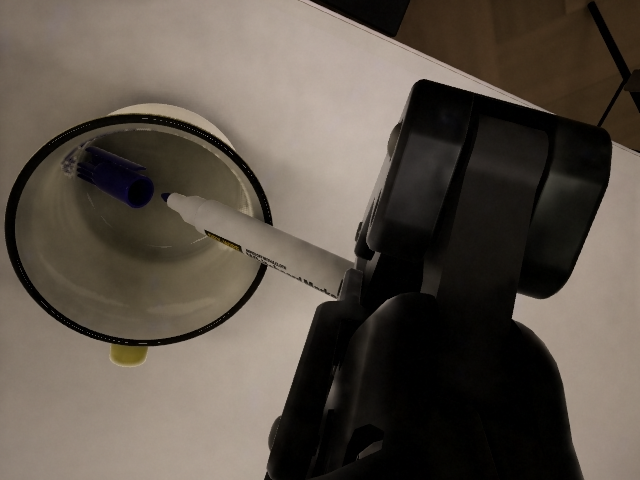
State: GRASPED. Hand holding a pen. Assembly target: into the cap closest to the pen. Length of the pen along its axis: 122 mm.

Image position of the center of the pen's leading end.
[162, 194]
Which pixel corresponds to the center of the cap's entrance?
[140, 192]
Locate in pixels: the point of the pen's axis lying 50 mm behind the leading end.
[245, 234]
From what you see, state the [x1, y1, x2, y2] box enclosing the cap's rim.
[127, 178, 152, 205]
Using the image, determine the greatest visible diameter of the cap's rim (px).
28 px
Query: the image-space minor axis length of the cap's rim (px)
22 px
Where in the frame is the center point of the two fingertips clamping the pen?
[376, 284]
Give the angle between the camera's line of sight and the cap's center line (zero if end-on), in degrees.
42.5 deg
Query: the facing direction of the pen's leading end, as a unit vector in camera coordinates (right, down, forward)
[-0.83, -0.36, 0.42]
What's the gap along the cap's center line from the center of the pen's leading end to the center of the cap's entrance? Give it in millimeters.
13.1 mm
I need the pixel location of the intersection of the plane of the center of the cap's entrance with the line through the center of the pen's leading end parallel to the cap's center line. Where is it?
[143, 185]
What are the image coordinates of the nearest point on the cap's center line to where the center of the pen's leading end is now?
[159, 201]
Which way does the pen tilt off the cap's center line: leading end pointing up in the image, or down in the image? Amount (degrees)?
down, 0.4 deg
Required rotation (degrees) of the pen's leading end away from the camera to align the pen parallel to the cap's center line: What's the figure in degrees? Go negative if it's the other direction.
0.1
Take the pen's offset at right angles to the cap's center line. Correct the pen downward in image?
Yes
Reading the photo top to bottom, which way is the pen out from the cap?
Toward the top
